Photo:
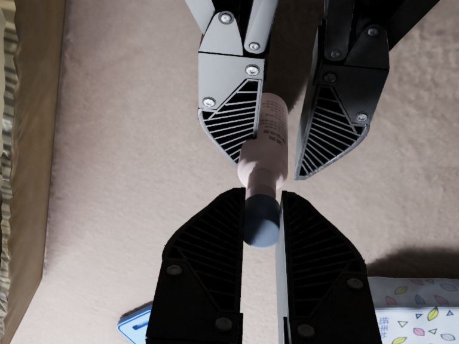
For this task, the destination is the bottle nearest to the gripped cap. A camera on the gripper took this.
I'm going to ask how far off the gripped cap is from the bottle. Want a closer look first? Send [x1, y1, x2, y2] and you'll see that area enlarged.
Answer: [210, 150, 310, 250]
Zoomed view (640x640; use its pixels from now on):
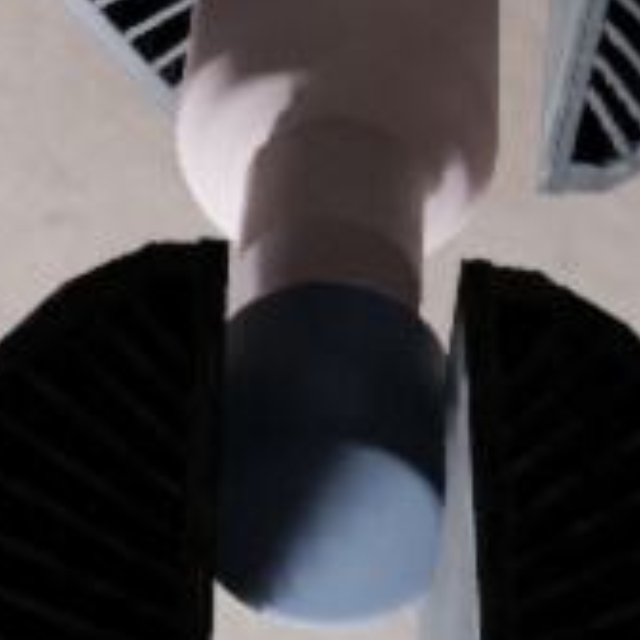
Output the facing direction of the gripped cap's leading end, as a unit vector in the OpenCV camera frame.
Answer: [0.05, -0.54, 0.84]
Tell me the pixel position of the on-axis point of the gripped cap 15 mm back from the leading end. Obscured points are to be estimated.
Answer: (325, 533)
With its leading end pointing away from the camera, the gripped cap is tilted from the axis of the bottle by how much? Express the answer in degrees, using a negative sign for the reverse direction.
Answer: 0.9
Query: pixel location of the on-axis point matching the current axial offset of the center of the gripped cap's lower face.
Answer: (324, 324)
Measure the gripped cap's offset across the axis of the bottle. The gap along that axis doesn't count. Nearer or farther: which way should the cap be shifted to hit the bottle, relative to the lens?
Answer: Nearer
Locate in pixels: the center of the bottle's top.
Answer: (326, 295)
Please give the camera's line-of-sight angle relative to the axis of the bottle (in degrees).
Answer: 35.9 degrees
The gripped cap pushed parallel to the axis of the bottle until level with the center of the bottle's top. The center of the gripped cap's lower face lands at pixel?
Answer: (327, 346)
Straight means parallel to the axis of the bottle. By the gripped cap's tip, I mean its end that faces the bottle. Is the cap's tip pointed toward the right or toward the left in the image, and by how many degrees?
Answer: Toward the left, 1.9°
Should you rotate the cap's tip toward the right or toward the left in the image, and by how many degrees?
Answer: Toward the right, 1.9°
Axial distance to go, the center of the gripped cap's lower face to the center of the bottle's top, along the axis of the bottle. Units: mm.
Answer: 3 mm
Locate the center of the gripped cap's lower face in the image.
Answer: (326, 375)
